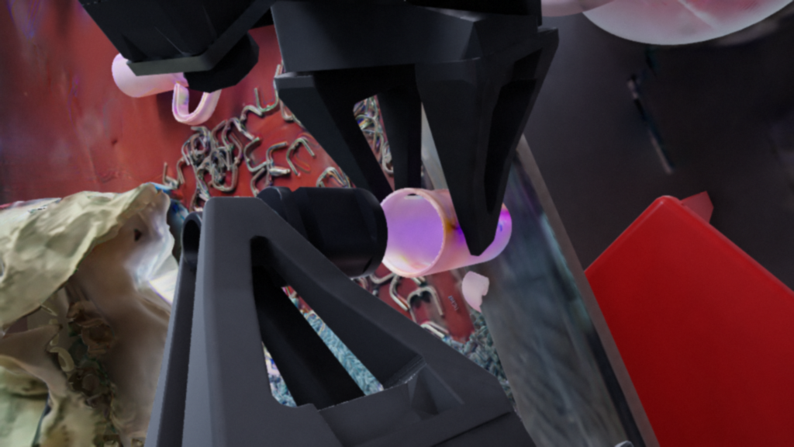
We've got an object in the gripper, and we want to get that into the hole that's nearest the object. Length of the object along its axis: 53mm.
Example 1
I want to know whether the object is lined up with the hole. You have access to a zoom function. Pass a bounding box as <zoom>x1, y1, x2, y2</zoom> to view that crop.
<zoom>120, 40, 510, 430</zoom>
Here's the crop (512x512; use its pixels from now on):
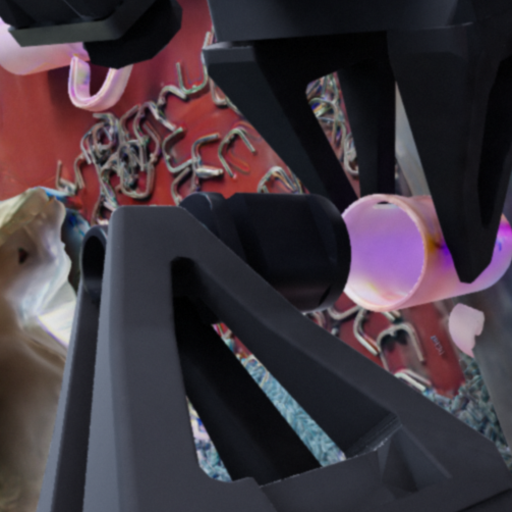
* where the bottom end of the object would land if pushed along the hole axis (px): (376, 247)
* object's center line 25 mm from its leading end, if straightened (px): (241, 258)
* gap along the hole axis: 27.6 mm
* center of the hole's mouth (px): (376, 253)
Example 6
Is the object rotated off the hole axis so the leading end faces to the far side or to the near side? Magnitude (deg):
13.4° to the near side
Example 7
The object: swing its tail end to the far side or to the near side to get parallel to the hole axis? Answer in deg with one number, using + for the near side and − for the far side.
13.4
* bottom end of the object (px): (314, 252)
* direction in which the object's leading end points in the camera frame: [0.73, -0.03, 0.69]
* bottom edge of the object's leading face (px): (318, 311)
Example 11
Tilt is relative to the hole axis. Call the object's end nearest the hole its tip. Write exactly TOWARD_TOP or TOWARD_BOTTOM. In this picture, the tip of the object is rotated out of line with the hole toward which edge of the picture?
TOWARD_BOTTOM
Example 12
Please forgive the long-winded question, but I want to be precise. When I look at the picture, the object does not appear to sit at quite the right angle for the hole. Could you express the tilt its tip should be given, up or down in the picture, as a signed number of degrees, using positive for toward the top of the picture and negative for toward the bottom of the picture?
+1.6°
